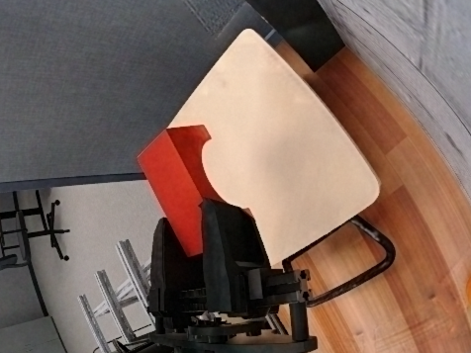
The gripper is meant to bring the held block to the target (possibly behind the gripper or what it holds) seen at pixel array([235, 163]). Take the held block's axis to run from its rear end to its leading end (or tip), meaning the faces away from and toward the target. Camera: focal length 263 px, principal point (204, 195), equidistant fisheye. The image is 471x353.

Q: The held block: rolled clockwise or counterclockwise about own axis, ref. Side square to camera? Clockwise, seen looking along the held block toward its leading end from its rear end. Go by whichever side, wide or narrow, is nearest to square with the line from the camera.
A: Counterclockwise
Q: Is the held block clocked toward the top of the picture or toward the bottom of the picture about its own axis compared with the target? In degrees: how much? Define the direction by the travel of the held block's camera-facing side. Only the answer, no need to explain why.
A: Down, 10 degrees
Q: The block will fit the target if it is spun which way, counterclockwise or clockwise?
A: counterclockwise
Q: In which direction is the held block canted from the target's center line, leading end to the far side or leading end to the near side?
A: Far side
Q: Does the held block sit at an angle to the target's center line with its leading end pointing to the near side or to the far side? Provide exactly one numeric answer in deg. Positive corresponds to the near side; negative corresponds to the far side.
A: -4
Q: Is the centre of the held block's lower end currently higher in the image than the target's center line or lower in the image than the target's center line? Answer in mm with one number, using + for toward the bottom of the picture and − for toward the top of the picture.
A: 11.4
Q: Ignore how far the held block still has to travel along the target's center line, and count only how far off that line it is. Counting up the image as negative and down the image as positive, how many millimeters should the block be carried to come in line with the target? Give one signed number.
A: -11.4 mm
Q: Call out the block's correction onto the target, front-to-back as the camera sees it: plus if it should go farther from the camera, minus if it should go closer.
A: +15.3 mm
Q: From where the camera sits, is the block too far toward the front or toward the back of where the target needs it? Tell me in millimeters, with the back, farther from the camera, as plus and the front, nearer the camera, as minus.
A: -15.3 mm
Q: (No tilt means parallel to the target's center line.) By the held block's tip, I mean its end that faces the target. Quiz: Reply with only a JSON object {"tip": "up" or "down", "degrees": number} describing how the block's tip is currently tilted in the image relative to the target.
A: {"tip": "up", "degrees": 10}
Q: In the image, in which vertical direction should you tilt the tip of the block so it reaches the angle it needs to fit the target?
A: Down
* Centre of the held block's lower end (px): (212, 182)
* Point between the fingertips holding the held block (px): (200, 212)
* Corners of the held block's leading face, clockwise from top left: (174, 149), (204, 123), (257, 221), (220, 236)
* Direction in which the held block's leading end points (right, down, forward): [0.60, -0.27, 0.75]
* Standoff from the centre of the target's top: 44.5 mm
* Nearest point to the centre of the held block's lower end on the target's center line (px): (192, 164)
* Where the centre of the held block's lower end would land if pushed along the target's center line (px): (254, 179)
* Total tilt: 11 degrees
